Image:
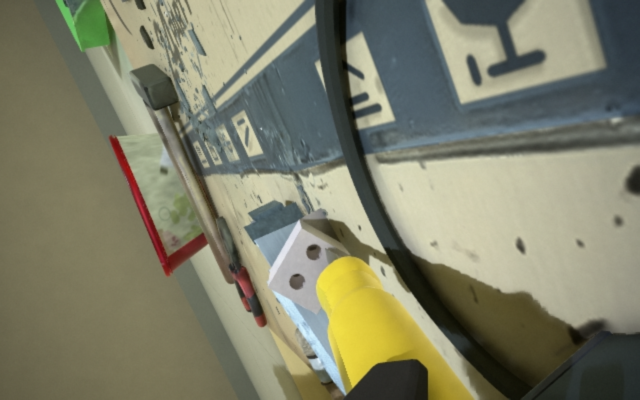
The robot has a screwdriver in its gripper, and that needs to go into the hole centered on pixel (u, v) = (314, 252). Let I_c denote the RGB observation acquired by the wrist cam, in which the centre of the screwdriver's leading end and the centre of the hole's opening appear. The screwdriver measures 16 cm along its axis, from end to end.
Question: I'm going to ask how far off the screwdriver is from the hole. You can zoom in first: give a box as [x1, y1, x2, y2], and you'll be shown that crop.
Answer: [260, 200, 360, 300]
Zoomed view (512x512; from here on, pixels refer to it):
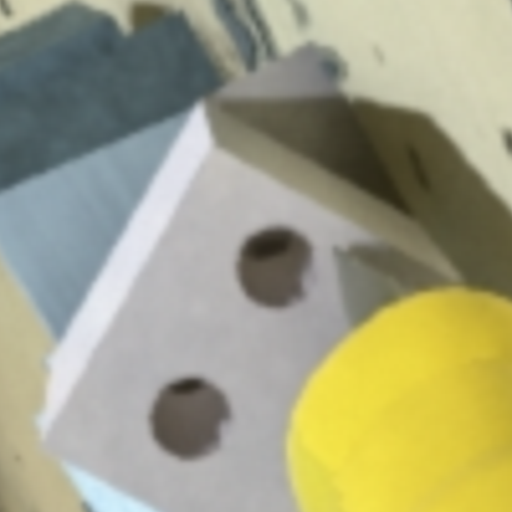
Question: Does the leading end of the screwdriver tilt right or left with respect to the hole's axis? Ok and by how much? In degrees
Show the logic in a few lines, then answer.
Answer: Leading end at (353, 266)
50 mm back along its center line: (452, 452)
If it were straight, that would be at (414, 374)
The difference has a component of 38.7 px right
At about 12.37 px/mm, that's 38.7 / 12.37 = 3.1 mm
Its back end leans asin(3.1 / 50) = 4° that way, so its leading end points left
Answer: Left, 4°
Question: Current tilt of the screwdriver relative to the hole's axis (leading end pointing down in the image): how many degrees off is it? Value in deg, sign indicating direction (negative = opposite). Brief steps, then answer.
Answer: Leading end at (353, 266)
50 mm back along its center line: (452, 452)
If it were straight, that would be at (414, 374)
The difference has a component of 79.4 px down in the image
At about 12.3 px/mm, that's 79.4 / 12.3 = 6.5 mm
Its back end leans asin(6.5 / 50) = 7° that way, so its leading end points up in the image
Answer: -7
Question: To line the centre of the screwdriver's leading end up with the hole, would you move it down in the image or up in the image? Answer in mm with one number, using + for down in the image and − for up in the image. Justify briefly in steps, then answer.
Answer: Leading end at (353, 266), hole at (277, 268)
Gap along the axis ≈ 1.2 mm
Pushed straight in, it lands at (352, 264)
Its miss has a component of 3.1 px up in the image
Scale that way ≈ 9.71 px/mm
Offset = 3.1 / 9.71 = 0.3 mm
Answer: 0.3
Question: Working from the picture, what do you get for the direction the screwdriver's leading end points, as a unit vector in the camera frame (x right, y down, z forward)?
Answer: [-0.14, -0.19, 0.97]
